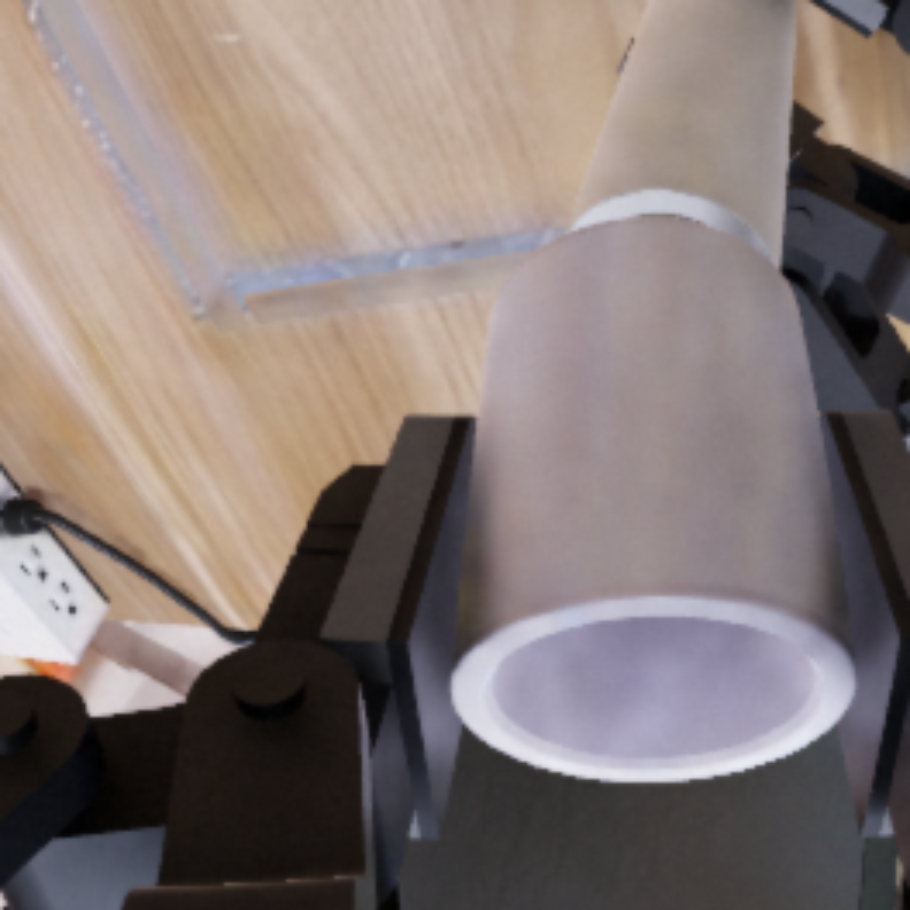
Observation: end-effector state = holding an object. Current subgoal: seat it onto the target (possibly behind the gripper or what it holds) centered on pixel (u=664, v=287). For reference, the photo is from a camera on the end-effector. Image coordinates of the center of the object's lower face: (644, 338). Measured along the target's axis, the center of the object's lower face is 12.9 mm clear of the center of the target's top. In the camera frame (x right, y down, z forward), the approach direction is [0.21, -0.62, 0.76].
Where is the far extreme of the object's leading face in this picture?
(620, 439)
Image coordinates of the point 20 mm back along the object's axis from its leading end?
(649, 483)
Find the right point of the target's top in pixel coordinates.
(775, 312)
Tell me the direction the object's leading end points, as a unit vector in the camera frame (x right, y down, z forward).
[0.04, -0.68, 0.73]
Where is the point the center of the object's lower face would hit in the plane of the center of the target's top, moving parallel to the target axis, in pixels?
(660, 267)
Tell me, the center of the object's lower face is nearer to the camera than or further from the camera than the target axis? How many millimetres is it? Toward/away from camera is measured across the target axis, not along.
Nearer, 2.8 mm
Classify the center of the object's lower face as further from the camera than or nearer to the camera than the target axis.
Nearer
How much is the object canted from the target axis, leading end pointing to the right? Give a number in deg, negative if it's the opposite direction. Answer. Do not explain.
-10
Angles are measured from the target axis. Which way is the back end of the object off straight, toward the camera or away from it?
Away from the camera, by 2°.
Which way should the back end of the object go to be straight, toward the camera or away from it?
Toward the camera, by 2°.
